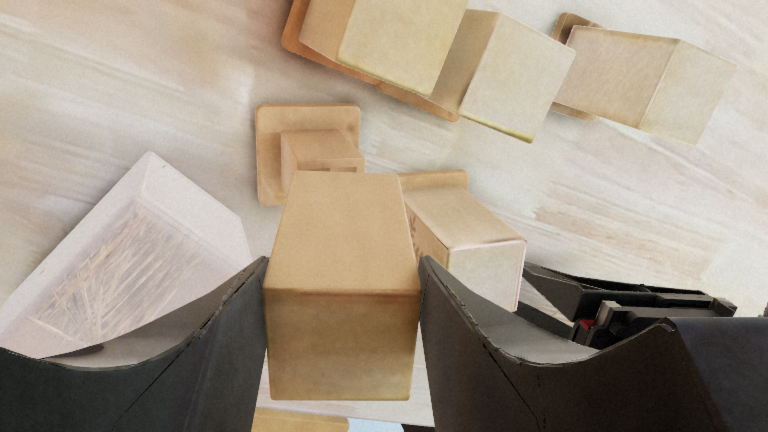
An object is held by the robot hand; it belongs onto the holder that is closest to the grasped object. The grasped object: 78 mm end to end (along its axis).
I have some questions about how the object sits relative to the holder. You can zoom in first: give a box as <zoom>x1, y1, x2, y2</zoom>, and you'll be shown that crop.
<zoom>230, 50, 580, 400</zoom>
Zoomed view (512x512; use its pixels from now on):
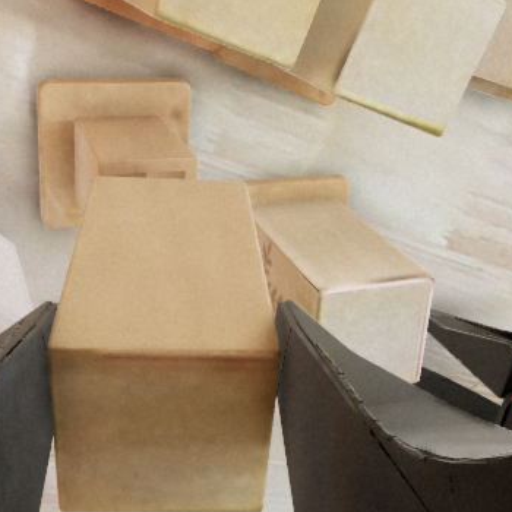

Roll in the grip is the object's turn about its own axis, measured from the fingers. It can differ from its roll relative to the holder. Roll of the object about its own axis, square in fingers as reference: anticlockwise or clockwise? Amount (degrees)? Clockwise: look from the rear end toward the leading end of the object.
Clockwise, 1.8 degrees
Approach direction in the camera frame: [-0.32, -0.40, 0.86]

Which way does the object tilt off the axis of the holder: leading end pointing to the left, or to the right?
Right

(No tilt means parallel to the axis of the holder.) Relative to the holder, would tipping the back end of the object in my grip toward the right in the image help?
Yes
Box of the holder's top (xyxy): [97, 156, 199, 254]
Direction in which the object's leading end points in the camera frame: [-0.06, -0.47, 0.88]
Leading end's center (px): (168, 246)
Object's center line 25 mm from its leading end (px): (167, 293)

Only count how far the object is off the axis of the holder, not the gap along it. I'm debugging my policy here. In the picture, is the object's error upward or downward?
Downward
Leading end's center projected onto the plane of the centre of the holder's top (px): (148, 214)
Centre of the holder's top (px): (148, 205)

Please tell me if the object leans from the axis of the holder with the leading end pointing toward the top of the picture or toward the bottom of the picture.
Up

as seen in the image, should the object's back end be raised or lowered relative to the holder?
it should be raised.

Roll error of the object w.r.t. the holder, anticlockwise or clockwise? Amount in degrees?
Anticlockwise, 1.2 degrees
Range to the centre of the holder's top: 23.2 cm
